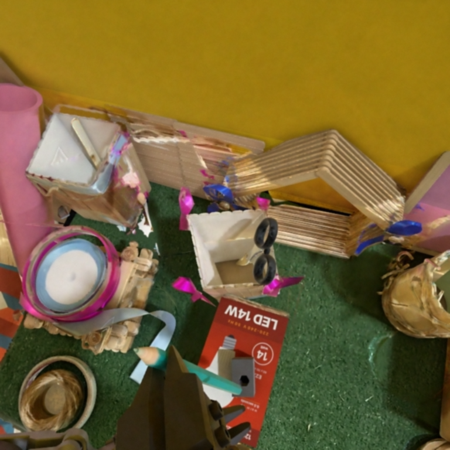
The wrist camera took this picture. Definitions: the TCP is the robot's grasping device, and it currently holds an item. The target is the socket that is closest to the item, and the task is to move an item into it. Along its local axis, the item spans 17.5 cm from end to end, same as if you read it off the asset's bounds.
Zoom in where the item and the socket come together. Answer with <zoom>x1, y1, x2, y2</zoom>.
<zoom>190, 350, 290, 450</zoom>
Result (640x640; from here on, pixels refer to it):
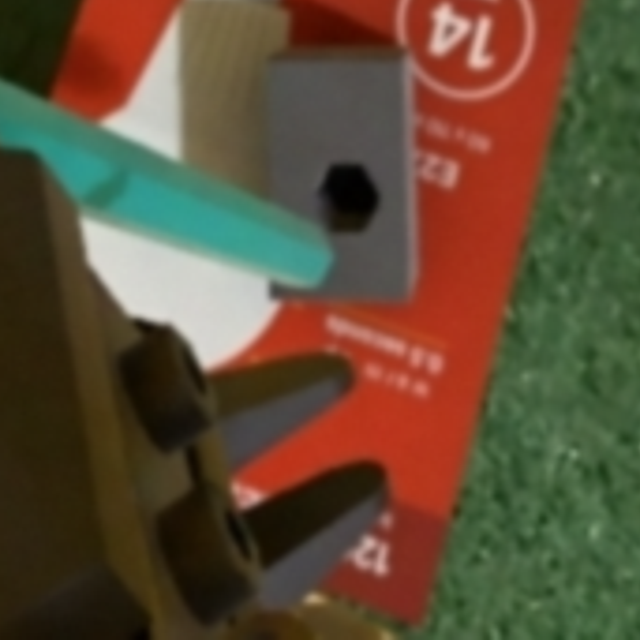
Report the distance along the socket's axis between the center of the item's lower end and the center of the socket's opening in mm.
Hard to tell from nearly end-on: probably 13 to 48 mm. A side view would help.
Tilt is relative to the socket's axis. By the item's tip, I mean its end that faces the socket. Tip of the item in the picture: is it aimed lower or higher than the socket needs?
lower
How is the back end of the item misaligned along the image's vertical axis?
Tilted up
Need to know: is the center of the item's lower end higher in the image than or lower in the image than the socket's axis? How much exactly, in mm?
2.9 mm lower
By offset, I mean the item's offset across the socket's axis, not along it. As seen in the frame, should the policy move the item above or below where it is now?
Above
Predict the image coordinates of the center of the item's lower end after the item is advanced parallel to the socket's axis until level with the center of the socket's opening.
(325, 221)
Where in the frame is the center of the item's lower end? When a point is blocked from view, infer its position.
(303, 255)
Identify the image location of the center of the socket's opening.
(345, 198)
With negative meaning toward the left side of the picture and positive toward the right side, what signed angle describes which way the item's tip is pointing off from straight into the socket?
+7°
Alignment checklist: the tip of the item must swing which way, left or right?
left
